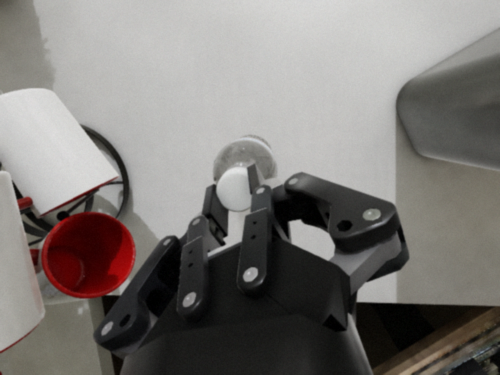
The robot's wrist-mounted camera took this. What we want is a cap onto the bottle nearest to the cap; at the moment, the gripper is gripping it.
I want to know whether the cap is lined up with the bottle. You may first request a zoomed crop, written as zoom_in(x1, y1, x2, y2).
zoom_in(200, 140, 300, 240)
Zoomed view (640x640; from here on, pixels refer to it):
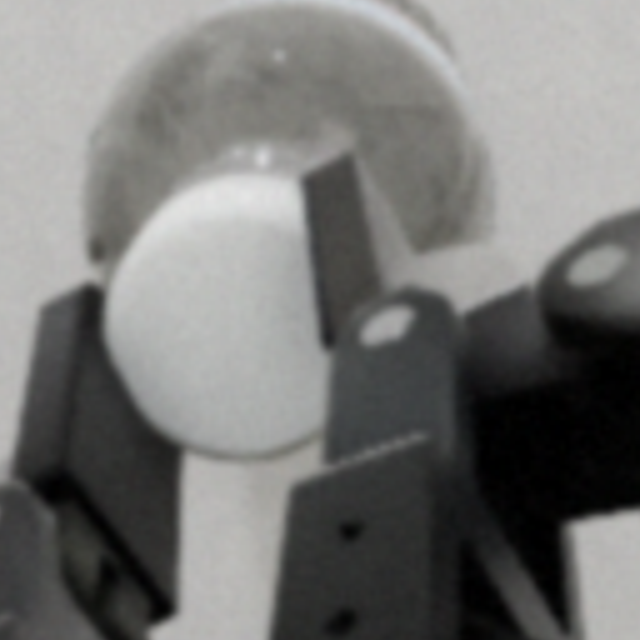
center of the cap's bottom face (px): (249, 303)
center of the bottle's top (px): (263, 270)
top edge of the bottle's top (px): (262, 149)
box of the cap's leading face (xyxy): [121, 176, 378, 426]
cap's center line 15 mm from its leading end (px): (236, 337)
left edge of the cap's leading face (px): (120, 302)
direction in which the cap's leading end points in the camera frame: [0.05, -0.24, 0.97]
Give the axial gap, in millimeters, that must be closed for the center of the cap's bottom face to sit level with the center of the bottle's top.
Hard to tell from nearly end-on: probably 13 to 35 mm. A side view would help.
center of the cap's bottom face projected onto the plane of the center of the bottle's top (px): (267, 257)
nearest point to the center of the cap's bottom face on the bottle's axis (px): (244, 318)
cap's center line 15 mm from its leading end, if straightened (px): (236, 336)
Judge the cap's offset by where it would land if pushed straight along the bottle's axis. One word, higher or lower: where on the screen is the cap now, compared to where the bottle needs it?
higher
